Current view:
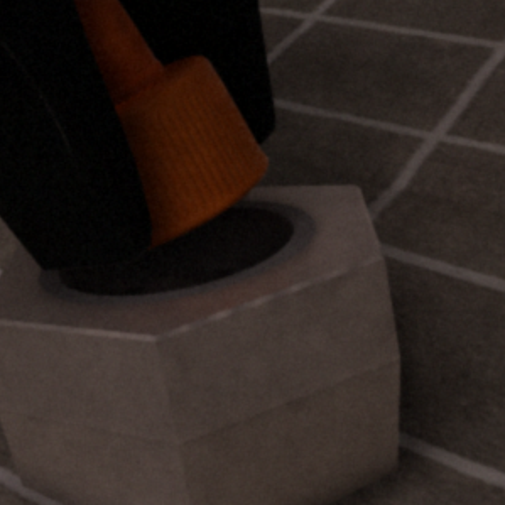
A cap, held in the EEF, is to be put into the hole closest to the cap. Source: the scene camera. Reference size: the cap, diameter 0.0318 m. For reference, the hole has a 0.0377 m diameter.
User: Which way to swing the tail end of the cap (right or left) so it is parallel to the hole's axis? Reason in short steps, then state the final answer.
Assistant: Leading end at x=177, y=207
20 mm back along its center line: x=119, y=98
If it were straight, that would be at x=152, y=86
The difference has a component of 34.4 px left
At about 6.48 px/mm, that's 34.4 / 6.48 = 5.3 mm
Its tail end leans asin(5.3 / 20) = 15° that way, so its leading end points right
=> right
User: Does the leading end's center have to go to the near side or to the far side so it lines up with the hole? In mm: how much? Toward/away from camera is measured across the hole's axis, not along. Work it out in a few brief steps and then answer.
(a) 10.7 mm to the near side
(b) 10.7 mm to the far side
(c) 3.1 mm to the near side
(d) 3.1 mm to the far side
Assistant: Leading end at x=177, y=207, hole at x=172, y=248
Gap along the axis ≈ 5.6 mm
Pushed straight in, it lands at x=184, y=239
Its miss has a component of 6.1 px to the far side
Scale that way ≈ 1.95 px/mm
Offset = 6.1 / 1.95 = 3.1 mm
=> c
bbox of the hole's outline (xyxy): [58, 207, 293, 295]
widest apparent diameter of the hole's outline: 240 px
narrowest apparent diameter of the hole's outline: 75 px
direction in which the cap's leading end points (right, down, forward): [0.50, 0.85, 0.19]
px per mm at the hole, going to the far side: 2.0
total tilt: 15°
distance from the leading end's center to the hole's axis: 3.8 mm
